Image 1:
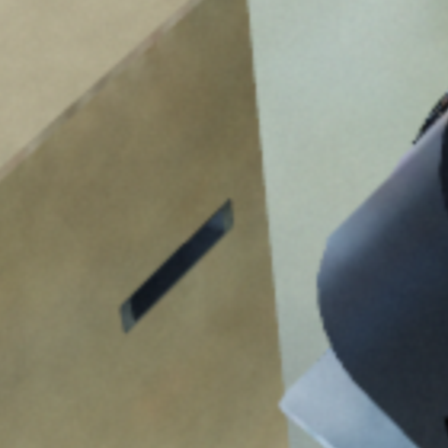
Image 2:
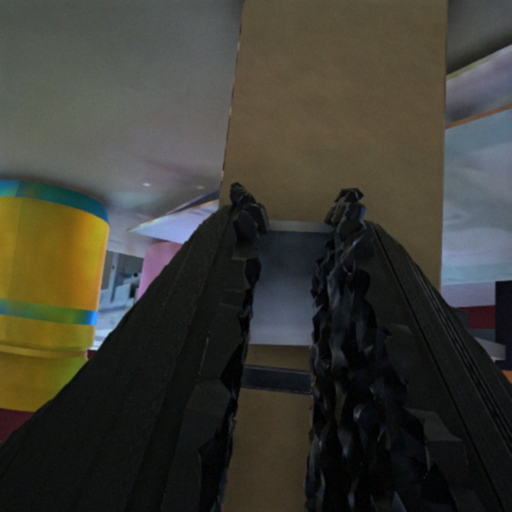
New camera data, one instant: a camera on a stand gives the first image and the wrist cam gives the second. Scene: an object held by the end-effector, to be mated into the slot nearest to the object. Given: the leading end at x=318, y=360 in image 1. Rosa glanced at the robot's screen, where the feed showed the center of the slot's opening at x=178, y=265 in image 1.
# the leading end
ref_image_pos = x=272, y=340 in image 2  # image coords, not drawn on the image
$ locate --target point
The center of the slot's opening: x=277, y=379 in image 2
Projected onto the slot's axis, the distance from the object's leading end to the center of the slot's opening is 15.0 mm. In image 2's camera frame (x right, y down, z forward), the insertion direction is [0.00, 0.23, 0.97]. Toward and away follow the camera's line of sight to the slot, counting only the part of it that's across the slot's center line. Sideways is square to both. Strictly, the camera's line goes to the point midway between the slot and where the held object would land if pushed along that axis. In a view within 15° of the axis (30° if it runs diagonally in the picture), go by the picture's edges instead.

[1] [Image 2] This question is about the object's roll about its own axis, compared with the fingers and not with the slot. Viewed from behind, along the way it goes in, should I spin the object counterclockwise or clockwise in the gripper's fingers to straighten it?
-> clockwise

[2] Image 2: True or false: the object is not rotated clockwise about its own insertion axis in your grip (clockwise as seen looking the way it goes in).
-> True

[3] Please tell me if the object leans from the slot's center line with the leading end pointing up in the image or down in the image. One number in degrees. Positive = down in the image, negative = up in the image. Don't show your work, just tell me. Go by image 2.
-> 19

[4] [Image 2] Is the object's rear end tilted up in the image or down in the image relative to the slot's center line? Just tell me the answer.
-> Up

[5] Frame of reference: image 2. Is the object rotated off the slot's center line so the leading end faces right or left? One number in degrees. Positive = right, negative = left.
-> -4

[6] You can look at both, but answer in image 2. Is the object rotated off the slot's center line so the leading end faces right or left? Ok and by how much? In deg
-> 4° left

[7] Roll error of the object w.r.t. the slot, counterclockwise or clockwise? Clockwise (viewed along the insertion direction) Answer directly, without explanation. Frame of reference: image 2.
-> Counterclockwise

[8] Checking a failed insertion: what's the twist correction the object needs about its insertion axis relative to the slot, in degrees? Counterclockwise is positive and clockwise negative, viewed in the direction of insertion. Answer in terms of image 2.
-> -5°

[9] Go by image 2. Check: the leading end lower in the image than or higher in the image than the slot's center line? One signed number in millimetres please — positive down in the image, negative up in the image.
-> -5.8
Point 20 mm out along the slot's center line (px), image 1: x=348, y=359
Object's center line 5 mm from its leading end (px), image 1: x=359, y=395
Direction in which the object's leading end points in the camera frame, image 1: [-0.70, -0.59, 0.40]
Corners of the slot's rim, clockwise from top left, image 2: x=238, y=365, x=317, y=373, x=316, y=393, x=236, y=385
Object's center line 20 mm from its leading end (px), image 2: x=286, y=277
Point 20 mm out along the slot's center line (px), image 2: x=282, y=378
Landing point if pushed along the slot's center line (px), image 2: x=270, y=347
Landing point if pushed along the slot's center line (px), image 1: x=194, y=291
